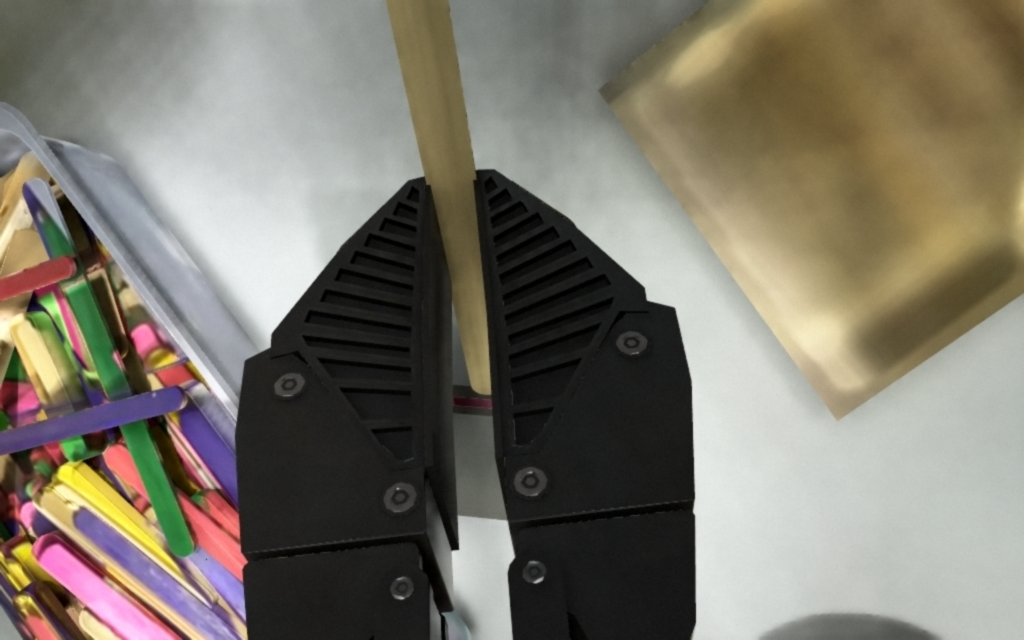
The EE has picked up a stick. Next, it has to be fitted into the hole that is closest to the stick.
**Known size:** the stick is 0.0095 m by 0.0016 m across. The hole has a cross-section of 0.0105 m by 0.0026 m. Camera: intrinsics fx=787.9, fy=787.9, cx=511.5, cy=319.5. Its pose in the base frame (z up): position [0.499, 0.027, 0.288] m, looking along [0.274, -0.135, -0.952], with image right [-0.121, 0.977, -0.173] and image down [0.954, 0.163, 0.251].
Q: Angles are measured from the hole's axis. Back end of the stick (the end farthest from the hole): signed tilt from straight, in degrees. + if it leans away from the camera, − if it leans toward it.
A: -4°

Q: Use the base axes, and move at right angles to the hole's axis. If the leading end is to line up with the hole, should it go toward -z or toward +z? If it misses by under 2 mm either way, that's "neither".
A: +z

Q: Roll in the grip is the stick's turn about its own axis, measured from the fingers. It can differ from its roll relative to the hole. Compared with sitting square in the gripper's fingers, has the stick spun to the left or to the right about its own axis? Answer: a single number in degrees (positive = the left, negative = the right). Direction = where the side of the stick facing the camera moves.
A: +1

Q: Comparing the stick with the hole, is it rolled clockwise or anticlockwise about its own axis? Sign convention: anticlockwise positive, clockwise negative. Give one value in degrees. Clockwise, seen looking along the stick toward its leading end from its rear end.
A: +12

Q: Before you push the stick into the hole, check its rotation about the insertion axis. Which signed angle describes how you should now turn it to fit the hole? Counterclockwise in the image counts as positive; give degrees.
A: -12°

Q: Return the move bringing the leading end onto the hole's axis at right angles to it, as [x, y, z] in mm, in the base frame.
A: [2.0, -4.4, 2.7]

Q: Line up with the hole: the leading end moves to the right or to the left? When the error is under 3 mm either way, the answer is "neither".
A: Left

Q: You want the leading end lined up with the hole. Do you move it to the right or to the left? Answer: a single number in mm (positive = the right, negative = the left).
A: -5.3

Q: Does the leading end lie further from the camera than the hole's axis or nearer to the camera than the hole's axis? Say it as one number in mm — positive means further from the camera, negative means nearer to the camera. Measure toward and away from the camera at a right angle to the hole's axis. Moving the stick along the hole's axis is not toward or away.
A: +1.7

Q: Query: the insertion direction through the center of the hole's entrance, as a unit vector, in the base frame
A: [0.86, 0.09, -0.49]
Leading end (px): (491, 391)
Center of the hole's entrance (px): (472, 402)
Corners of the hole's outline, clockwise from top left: (453, 397), (493, 400), (491, 408), (451, 404)
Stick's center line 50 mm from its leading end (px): (464, 248)
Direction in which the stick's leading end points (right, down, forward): [0.09, 0.66, 0.75]
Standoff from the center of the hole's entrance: 1.0 mm
